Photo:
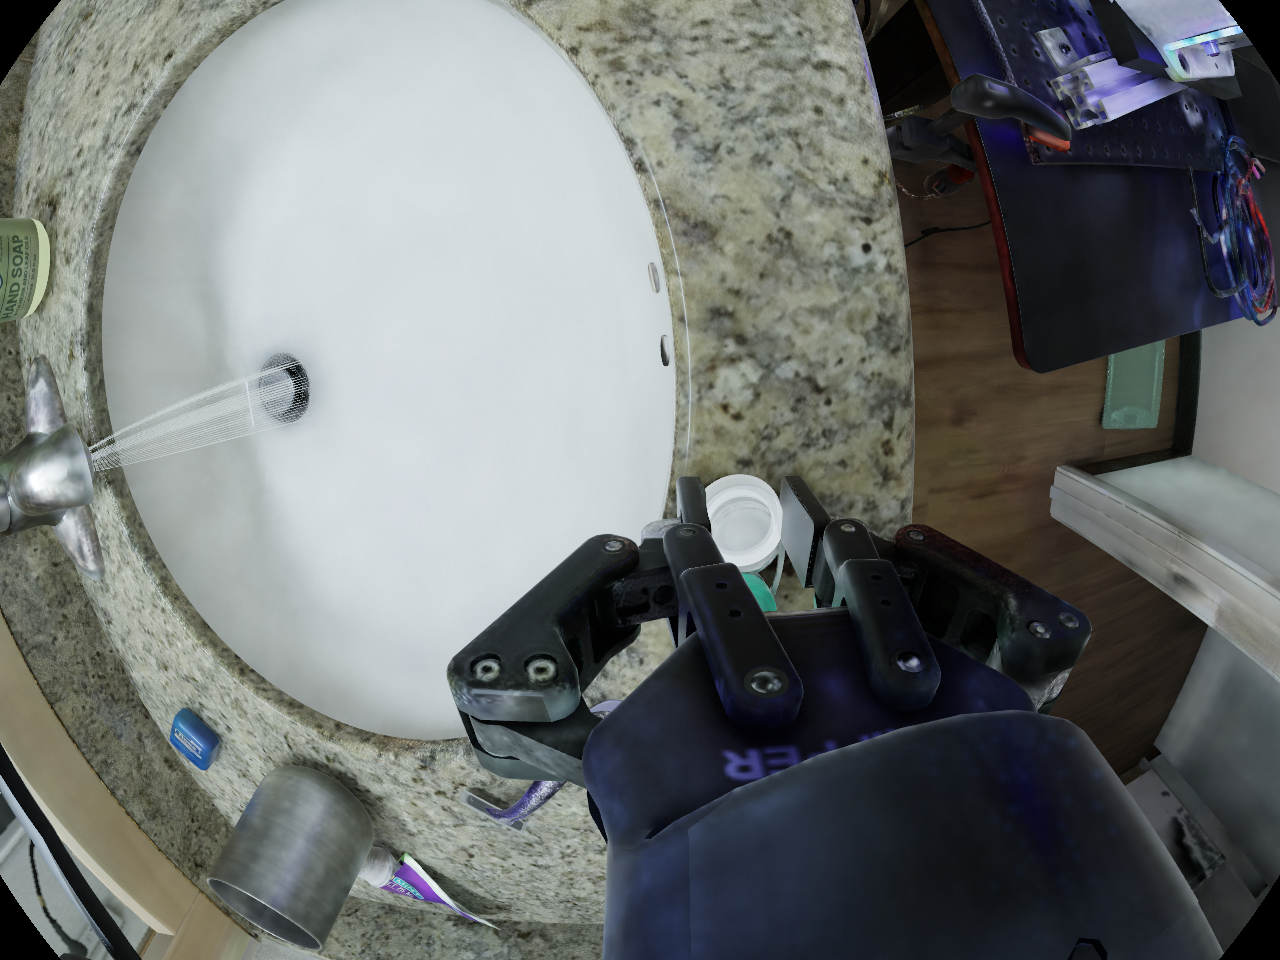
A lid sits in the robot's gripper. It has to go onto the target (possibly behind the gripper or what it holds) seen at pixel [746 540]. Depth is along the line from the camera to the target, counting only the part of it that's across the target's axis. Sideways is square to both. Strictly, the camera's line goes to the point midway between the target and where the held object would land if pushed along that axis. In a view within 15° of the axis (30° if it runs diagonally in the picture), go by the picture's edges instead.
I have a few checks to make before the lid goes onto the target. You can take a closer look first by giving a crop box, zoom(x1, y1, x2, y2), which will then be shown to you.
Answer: zoom(650, 390, 850, 590)
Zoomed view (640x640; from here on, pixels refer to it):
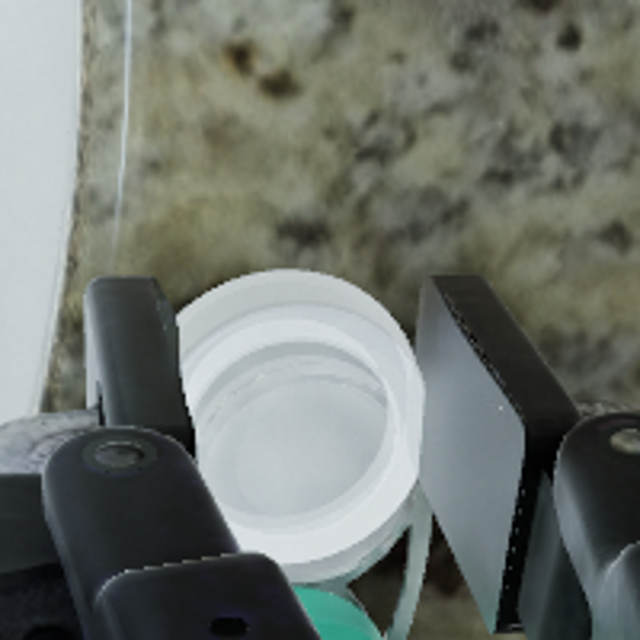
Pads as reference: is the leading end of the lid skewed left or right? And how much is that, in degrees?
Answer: 0 degrees
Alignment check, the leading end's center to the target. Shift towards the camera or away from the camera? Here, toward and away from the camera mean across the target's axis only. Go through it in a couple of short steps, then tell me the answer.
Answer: Leading end at (278, 407), target at (307, 482)
Gap along the axis ≈ 6.5 mm
Pushed straight on, it lands at (268, 385)
Its miss has a component of 103.8 px towards the camera
Scale that way ≈ 7.87 px/mm
Offset = 103.8 / 7.87 = 13.2 mm
Final answer: Away
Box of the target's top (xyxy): [192, 373, 419, 584]
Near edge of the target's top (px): (264, 384)
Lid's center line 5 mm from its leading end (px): (286, 425)
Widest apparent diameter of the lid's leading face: 290 px
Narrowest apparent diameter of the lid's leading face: 262 px
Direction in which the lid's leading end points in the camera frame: [0.00, -0.32, 0.95]
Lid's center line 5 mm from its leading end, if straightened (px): (286, 425)
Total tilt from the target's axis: 0 degrees
